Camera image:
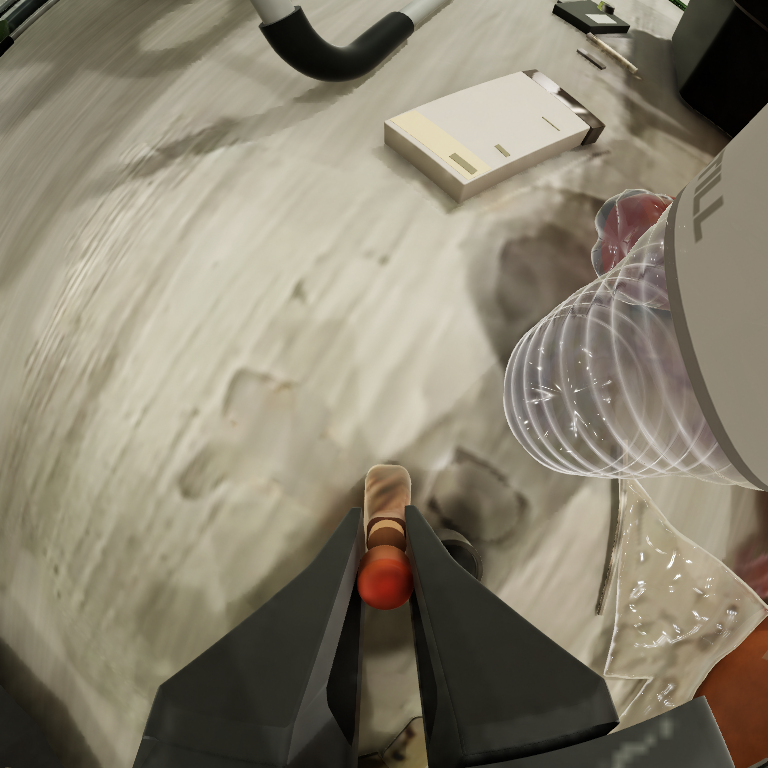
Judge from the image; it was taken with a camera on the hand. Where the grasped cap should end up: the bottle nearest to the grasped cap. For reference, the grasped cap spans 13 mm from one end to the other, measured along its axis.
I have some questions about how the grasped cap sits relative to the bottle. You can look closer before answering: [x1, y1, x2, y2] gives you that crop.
[320, 510, 450, 640]
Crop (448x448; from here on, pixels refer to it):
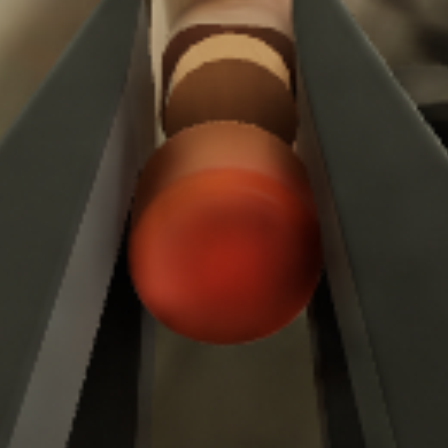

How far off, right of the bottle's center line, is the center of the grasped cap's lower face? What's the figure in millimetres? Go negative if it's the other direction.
0

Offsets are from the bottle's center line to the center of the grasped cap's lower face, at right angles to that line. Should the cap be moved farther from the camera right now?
No

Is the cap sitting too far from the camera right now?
Yes

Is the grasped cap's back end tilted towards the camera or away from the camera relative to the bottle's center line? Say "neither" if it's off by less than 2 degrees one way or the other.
neither

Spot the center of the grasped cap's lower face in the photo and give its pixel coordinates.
(224, 201)

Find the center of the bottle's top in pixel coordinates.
(230, 122)

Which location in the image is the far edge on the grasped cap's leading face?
(223, 283)

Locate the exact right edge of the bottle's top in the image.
(298, 121)

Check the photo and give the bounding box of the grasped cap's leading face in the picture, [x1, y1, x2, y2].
[133, 116, 314, 283]

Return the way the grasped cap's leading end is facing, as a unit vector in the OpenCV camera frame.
[0.00, 0.16, 0.99]

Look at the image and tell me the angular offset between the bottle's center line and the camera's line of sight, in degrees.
14 degrees

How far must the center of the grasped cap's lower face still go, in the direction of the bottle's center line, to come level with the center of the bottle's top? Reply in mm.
Unclear from nearly end-on: about 0 to 2 mm. A look from the side would settle it.

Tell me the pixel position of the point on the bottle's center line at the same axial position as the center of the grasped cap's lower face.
(230, 122)

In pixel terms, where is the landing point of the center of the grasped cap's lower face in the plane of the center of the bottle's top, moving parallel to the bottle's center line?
(224, 201)
